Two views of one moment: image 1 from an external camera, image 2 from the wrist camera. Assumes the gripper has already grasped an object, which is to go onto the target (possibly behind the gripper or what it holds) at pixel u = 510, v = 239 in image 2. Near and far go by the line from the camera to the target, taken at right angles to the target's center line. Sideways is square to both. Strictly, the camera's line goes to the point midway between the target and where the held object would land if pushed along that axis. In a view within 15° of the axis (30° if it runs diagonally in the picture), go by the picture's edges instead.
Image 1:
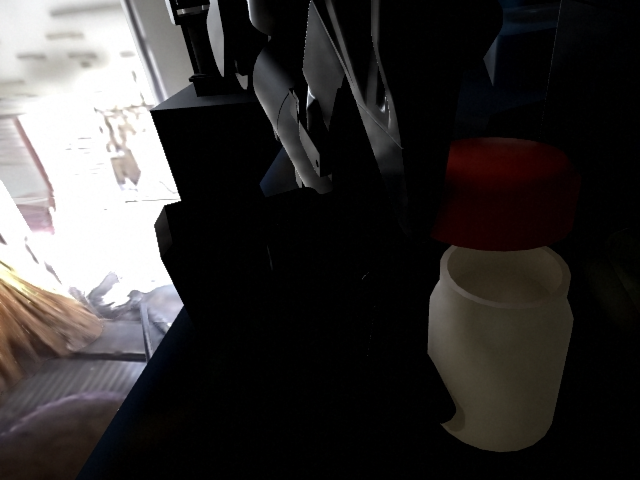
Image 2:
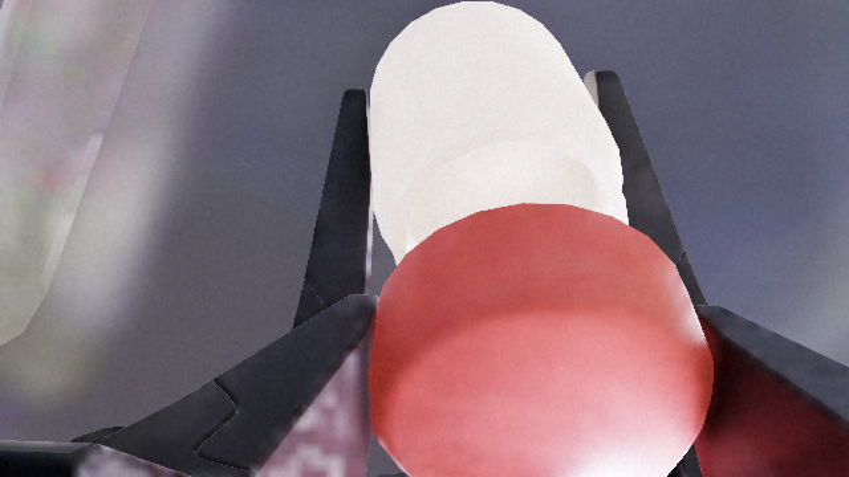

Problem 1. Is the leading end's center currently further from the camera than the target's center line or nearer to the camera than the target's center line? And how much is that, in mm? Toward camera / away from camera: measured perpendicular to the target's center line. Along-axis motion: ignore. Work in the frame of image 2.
7.3 mm further
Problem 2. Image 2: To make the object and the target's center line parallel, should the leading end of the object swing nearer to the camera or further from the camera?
further
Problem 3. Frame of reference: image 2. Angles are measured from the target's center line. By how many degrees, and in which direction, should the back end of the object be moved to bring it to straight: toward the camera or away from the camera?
4°, toward the camera
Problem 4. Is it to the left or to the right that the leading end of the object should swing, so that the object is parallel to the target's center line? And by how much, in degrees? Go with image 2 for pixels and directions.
6° left
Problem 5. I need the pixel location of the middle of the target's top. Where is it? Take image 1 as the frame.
(502,267)
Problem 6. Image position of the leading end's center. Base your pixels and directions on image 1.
(486,214)
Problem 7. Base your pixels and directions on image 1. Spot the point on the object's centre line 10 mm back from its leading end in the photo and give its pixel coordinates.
(490,180)
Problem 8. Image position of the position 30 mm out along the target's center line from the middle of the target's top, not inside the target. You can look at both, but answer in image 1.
(513,169)
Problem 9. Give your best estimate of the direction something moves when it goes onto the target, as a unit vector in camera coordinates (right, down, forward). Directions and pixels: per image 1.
[0.13, 0.83, 0.55]
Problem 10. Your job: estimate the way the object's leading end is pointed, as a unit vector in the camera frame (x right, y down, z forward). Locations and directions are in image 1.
[0.09, 0.88, 0.46]
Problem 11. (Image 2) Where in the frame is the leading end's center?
(530,337)
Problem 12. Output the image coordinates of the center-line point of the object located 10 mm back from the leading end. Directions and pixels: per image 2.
(536,390)
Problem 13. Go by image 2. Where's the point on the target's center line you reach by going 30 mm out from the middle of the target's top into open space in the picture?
(546,368)
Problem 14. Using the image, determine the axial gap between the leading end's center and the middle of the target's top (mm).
13.8
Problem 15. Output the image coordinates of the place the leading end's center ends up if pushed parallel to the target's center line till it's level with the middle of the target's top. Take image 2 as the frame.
(515,282)
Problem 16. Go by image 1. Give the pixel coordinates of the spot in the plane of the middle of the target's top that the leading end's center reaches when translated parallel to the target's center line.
(483,254)
